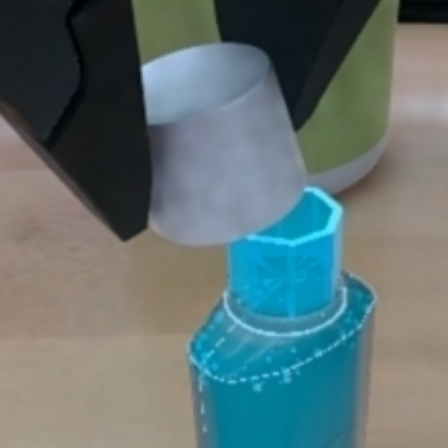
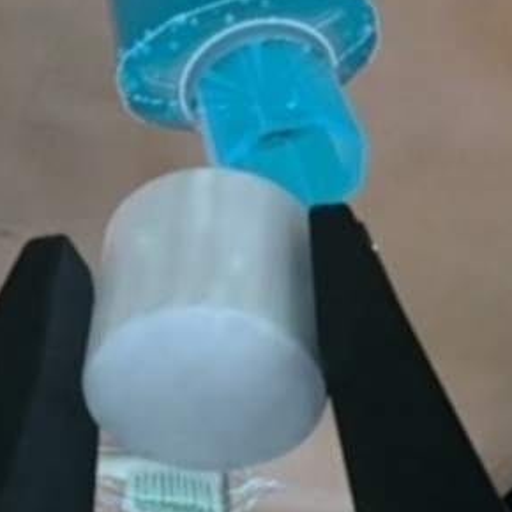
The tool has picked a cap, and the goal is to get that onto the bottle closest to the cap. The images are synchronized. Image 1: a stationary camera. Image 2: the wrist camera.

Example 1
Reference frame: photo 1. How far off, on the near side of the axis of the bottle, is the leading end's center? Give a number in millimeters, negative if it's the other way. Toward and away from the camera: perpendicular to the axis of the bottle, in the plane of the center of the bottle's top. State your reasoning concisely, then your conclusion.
Photo 1: leading end at [228, 196], bottle at [285, 212]
Photo 2: leading end at [213, 251], bottle at [291, 174]
Let g be the gap along the axis, d the offset away from photo 1's camera, and s the offset to the right in photo 1
s ≈ -8.2 mm
In photo 1 it looks 2.4 mm out along the axis: 0.84 g + 0.54 d + 0.02 s = 2.4
In photo 2 it looks 4.9 mm out along the axis: 0.73 g - 0.5 d + 0.46 s = 4.9
Solving: g = 7.3 mm, d = -6.6 mm
So: 6.6
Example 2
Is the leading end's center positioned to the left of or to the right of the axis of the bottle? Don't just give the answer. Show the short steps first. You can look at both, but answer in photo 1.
Leading end at [228, 196], bottle at [285, 212]
Gap along the axis ≈ 7.3 mm
Pushed straight on, it lands at [231, 238]
Its miss has a component of 54.6 px left
Scale that way ≈ 6.67 px/mm
Offset = 54.6 / 6.67 = 8.2 mm
So: Left
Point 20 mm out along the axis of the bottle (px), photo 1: [283, 92]
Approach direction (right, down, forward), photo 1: [-0.05, 0.81, 0.59]
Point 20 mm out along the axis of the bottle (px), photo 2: [343, 322]
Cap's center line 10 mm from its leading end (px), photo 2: [209, 325]
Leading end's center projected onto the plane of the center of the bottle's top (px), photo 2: [202, 201]
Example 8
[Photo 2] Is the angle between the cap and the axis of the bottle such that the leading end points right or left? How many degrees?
11 degrees right
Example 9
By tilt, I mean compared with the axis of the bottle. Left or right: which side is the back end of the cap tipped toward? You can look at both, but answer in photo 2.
Left
